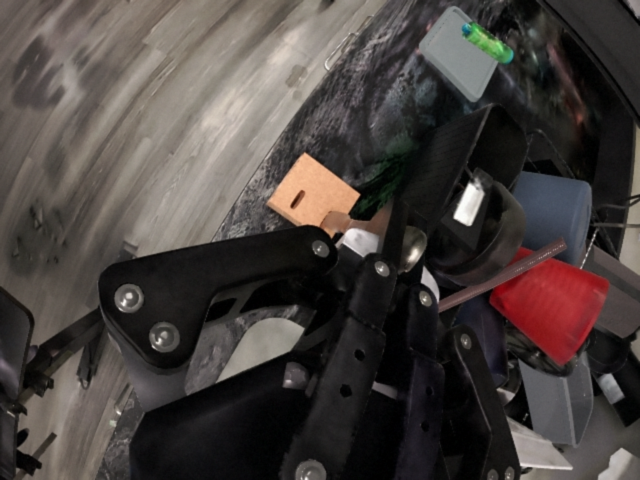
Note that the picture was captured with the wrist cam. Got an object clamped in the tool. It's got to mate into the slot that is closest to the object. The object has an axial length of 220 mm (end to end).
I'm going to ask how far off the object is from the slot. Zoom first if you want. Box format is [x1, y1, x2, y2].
[280, 160, 380, 260]
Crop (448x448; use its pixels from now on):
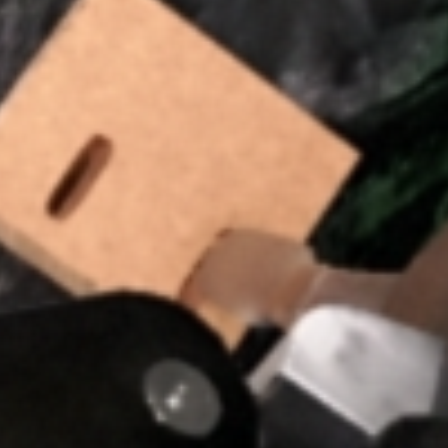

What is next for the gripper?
Tilt the object's back end 4 degrees toward the top of the picture and 10 degrees further from the camera, pivoting on its leading end. Shift the object 3.2 mm toward the bottom of the picture and 2.6 mm further from the camera. Then push it straight in.

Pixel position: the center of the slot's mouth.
(209,270)

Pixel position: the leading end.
(211,256)

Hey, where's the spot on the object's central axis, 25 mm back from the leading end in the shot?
(225,264)

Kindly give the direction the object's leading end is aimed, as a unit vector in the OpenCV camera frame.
[-0.09, -0.14, 0.99]

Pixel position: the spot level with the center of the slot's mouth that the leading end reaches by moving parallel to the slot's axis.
(197,257)

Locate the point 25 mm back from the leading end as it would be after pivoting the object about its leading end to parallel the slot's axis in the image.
(246,253)

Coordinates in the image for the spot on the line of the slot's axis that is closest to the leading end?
(223,270)
